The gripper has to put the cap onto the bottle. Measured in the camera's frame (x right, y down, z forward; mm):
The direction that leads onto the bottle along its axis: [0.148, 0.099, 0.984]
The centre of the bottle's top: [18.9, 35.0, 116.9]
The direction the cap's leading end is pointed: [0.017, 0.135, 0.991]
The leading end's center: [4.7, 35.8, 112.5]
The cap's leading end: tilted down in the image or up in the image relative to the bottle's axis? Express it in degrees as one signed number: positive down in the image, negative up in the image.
2

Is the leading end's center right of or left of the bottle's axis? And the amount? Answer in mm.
Left, 13.3 mm

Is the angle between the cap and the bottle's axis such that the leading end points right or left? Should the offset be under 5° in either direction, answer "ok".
Left

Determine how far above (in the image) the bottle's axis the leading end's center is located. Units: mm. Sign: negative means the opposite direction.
-1.2
